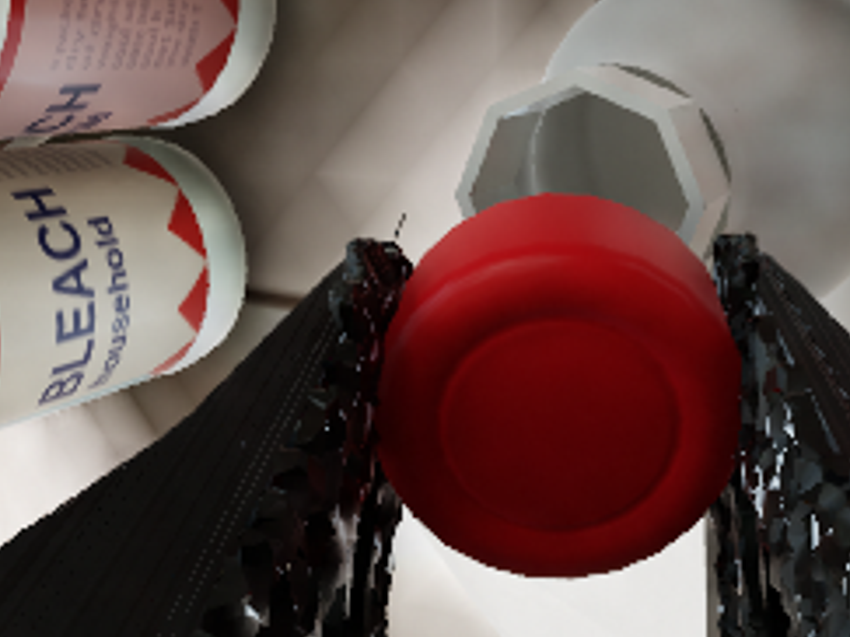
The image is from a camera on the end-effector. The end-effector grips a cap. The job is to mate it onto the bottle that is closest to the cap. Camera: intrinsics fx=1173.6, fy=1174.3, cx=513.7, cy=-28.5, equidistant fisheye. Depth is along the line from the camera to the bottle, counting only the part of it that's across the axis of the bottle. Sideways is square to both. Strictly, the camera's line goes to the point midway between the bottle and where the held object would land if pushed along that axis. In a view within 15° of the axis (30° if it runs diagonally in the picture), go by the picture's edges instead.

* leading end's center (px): [559, 357]
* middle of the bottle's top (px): [575, 201]
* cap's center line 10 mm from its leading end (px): [558, 406]
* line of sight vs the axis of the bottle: 20.8°
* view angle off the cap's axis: 22.5°
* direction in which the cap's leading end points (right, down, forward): [0.04, -0.06, 1.00]
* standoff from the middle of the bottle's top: 8.5 mm
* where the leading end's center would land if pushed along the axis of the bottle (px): [591, 334]
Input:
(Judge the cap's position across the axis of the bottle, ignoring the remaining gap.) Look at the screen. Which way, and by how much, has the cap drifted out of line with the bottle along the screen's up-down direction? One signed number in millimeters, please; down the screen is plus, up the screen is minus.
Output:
+11.3 mm
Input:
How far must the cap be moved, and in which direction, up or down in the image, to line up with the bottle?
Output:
11.3 mm up
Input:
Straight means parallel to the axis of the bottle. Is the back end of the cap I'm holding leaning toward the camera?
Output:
Yes.
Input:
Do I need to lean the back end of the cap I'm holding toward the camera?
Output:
No.
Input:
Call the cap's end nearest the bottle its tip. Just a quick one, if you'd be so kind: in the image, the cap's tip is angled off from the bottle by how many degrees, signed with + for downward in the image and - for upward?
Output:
-16.2°
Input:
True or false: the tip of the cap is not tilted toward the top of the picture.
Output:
False
